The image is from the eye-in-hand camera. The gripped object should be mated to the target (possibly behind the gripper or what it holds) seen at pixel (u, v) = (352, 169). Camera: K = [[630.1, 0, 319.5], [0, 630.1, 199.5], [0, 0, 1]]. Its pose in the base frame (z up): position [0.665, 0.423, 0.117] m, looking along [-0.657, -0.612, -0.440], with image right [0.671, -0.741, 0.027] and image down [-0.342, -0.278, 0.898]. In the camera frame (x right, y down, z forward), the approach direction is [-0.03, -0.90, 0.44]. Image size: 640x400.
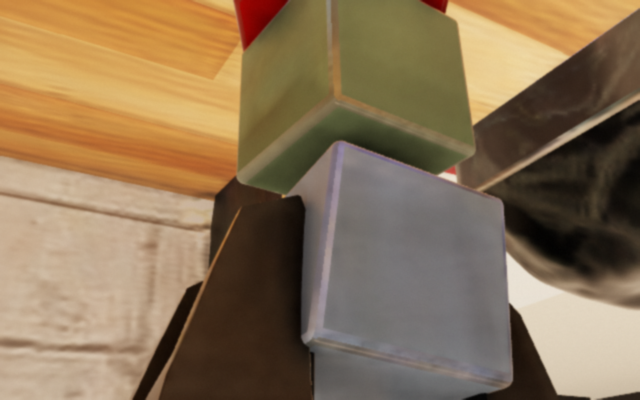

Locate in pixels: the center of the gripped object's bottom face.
(373, 211)

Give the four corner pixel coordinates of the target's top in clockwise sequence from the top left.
(231, 182), (336, 97), (480, 156), (363, 220)

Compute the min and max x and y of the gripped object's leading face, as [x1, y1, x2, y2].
[254, 133, 506, 268]

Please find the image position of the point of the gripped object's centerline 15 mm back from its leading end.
(371, 298)

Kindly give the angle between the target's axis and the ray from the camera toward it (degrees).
61

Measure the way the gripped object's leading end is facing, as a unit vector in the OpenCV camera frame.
[0.06, -0.84, 0.53]

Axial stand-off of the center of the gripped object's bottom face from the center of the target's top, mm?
8 mm

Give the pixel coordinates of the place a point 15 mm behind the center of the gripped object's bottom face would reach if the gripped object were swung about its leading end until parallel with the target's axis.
(379, 302)

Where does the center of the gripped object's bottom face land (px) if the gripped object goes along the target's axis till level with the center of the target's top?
(370, 168)

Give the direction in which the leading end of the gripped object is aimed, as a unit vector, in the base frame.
[-0.02, -0.13, -0.99]

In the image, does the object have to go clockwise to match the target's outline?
Yes.

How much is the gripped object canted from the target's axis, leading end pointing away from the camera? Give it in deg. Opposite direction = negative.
7

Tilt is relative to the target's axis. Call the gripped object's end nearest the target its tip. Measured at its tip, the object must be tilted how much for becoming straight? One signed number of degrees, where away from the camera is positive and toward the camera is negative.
-7°

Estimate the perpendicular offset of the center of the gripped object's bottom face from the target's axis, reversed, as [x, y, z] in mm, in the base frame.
[-2.1, 2.0, 0.0]

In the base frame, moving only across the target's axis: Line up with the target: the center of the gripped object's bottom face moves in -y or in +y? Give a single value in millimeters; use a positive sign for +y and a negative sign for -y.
2

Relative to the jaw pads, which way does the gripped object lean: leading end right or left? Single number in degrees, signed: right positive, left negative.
-3

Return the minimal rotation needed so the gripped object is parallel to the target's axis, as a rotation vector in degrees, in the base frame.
[8, -1, 0]

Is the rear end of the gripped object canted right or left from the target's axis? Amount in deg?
4 degrees left

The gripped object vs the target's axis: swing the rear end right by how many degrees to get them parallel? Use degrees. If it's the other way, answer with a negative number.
4

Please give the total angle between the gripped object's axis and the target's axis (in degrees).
8
